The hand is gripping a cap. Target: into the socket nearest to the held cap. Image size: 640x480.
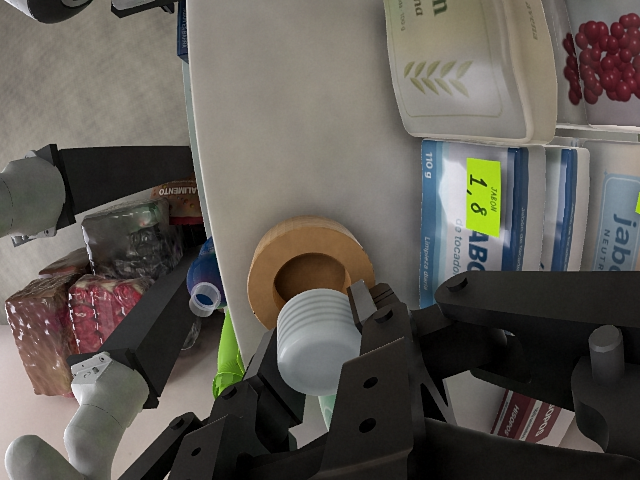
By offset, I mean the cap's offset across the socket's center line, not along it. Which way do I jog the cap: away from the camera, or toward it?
toward

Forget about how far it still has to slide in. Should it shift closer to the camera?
Yes

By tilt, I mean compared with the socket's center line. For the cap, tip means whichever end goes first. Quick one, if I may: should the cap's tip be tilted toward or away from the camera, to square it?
Away

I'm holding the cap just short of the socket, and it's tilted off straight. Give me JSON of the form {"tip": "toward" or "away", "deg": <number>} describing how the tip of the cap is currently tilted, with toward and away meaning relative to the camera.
{"tip": "toward", "deg": 4.9}

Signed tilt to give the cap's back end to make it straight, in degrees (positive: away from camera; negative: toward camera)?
-4.9°
